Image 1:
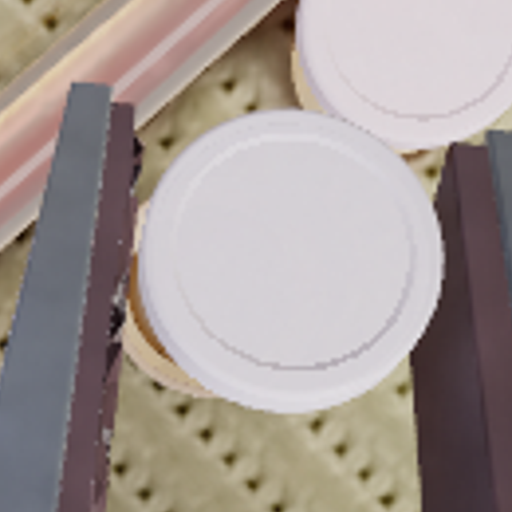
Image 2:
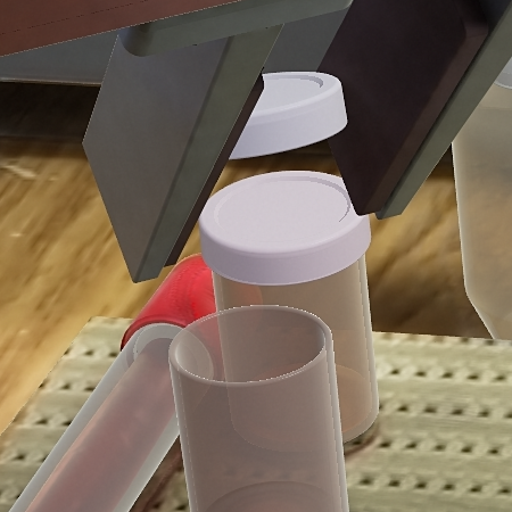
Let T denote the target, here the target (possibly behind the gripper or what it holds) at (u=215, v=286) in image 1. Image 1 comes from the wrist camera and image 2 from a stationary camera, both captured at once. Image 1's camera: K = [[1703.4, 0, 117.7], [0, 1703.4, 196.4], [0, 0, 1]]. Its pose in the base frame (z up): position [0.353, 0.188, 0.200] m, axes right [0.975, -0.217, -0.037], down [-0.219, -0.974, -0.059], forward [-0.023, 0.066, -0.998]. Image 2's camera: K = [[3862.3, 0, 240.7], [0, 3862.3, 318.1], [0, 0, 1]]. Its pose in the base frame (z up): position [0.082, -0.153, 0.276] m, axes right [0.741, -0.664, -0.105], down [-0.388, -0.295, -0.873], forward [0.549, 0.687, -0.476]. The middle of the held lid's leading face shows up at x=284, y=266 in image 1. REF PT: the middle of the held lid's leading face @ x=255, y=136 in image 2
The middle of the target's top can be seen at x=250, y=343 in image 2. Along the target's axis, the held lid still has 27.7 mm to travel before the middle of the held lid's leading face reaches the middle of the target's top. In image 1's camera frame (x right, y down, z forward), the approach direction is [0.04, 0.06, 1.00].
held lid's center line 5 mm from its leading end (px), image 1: x=292, y=251
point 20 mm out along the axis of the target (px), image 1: x=220, y=285
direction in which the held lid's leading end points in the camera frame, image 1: [-0.03, 0.28, 0.96]
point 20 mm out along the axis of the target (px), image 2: x=233, y=206
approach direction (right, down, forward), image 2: [0.10, 0.87, 0.48]
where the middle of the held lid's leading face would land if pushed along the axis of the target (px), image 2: x=277, y=327
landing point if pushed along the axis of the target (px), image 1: x=267, y=272

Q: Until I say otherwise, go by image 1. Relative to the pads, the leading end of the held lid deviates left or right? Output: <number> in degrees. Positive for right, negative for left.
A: 0

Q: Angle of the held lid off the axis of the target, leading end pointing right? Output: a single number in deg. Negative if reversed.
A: -4

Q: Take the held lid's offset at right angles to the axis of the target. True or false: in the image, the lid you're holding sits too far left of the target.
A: False

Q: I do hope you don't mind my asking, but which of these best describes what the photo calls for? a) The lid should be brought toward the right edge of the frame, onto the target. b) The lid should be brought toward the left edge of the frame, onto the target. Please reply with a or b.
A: b

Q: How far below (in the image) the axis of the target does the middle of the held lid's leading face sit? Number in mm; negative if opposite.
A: -1.4

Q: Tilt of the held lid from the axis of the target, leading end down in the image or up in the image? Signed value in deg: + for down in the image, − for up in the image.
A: 13

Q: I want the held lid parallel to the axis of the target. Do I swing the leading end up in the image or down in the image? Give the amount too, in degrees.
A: up, 13°
